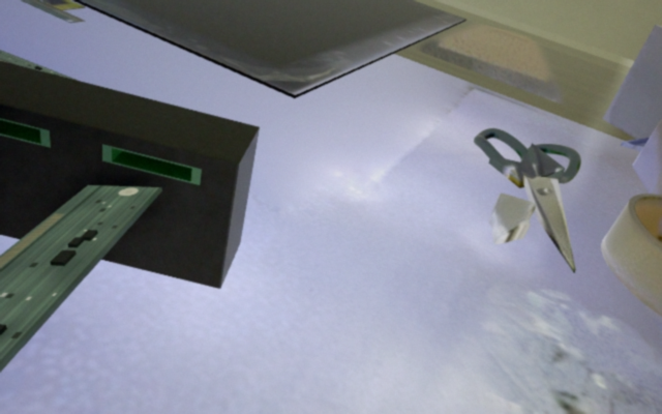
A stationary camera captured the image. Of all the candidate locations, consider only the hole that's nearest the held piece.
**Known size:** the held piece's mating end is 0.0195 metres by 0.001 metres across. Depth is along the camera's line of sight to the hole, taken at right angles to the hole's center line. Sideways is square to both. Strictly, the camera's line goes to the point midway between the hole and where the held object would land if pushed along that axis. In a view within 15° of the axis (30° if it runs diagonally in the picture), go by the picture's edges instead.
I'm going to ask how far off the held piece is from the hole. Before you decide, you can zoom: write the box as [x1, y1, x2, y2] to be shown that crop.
[0, 20, 360, 380]
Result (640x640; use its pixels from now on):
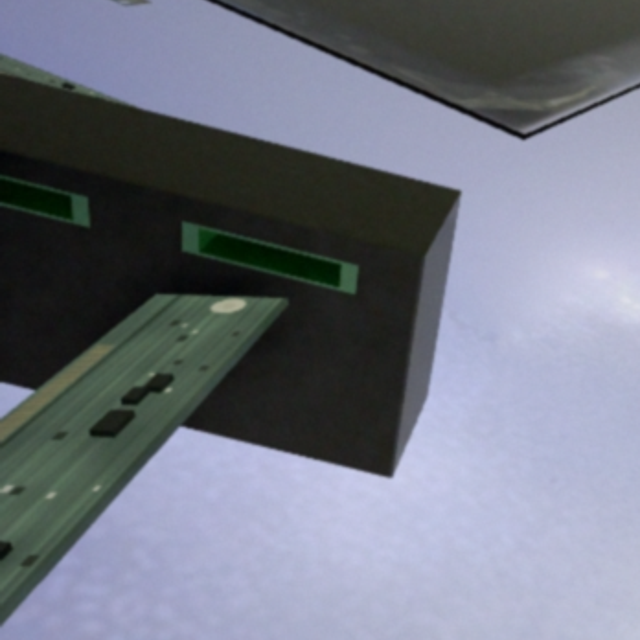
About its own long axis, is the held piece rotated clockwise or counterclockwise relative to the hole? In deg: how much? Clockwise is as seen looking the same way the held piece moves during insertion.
counterclockwise, 13°
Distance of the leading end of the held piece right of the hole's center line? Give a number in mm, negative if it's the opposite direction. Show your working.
Leading end at [222, 299], hole at [269, 258]
Gap along the axis ≈ 13.2 mm
Pushed straight in, it lands at [259, 257]
Its miss has a component of 8.2 px left
Scale that way ≈ 6.66 px/mm
Offset = 8.2 / 6.66 = 1.2 mm
So: -1.2
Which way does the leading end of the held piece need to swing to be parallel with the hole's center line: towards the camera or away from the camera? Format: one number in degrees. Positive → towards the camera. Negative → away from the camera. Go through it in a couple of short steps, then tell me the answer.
If it were straight, the held piece would be seen about 40° from end-on
It's seen about 33° from end-on
Its rear end leans 40 - 33 = 7° towards the camera, so its leading end points away from the camera
So: 7
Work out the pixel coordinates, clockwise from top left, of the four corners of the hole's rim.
[198, 228], [341, 264], [339, 287], [198, 252]
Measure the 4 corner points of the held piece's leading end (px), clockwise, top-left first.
[156, 293], [287, 298], [288, 304], [158, 300]
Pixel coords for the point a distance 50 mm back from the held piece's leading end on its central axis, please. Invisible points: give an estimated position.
[8, 498]
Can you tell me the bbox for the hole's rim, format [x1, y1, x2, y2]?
[198, 228, 341, 287]
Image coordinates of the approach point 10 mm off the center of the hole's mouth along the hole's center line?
[242, 289]
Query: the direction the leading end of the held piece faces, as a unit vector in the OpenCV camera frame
[0.06, -0.42, 0.90]
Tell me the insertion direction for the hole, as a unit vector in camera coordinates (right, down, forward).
[0.11, -0.53, 0.84]
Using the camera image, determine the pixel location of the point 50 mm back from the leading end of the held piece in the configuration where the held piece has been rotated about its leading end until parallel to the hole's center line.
[4, 545]
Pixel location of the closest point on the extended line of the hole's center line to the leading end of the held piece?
[233, 299]
